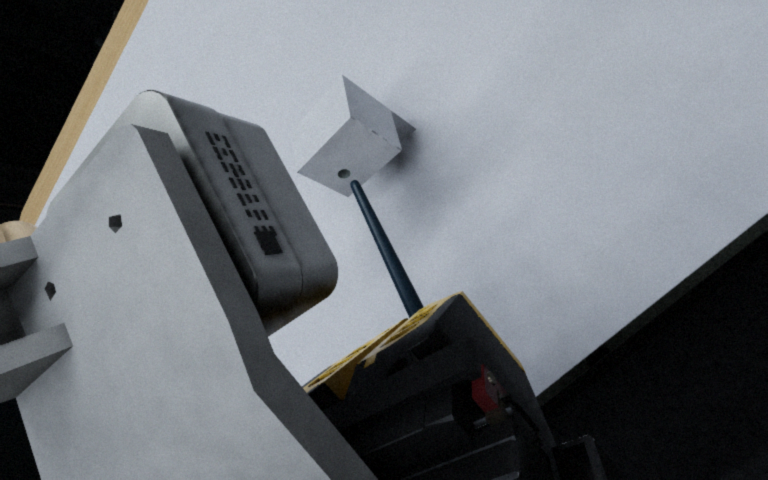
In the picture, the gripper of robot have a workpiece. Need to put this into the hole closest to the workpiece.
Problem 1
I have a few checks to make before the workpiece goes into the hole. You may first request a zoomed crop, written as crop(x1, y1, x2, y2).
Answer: crop(290, 130, 400, 240)
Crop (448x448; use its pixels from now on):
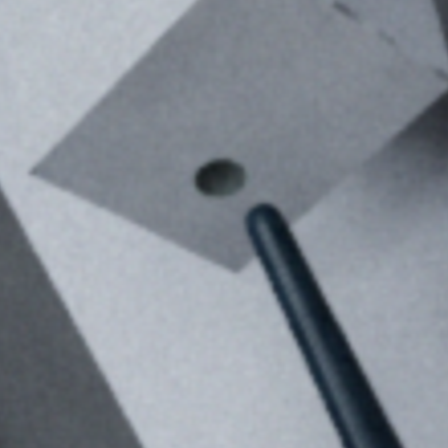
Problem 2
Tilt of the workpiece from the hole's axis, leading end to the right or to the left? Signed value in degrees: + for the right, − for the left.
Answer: -14
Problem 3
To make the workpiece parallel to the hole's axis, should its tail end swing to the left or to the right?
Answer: Left
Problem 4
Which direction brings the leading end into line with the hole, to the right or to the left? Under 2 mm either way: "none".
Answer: Left
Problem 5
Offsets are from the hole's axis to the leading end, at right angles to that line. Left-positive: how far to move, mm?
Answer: 3.7 mm
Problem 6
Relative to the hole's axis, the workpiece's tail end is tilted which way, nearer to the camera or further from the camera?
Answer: Further
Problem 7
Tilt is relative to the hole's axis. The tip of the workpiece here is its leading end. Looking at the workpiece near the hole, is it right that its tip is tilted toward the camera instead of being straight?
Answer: Yes
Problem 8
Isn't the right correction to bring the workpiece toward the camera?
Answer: No
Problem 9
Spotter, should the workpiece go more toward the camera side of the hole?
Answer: No
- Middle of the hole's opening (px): x=220, y=178
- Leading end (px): x=257, y=208
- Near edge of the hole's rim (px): x=217, y=159
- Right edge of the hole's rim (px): x=246, y=174
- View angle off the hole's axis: 45°
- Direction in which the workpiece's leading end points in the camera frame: [-0.41, -0.84, 0.36]
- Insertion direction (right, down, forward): [-0.17, -0.81, 0.57]
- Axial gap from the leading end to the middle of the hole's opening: 9.2 mm
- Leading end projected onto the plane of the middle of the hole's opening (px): x=247, y=152
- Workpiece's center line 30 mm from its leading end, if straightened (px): x=295, y=416
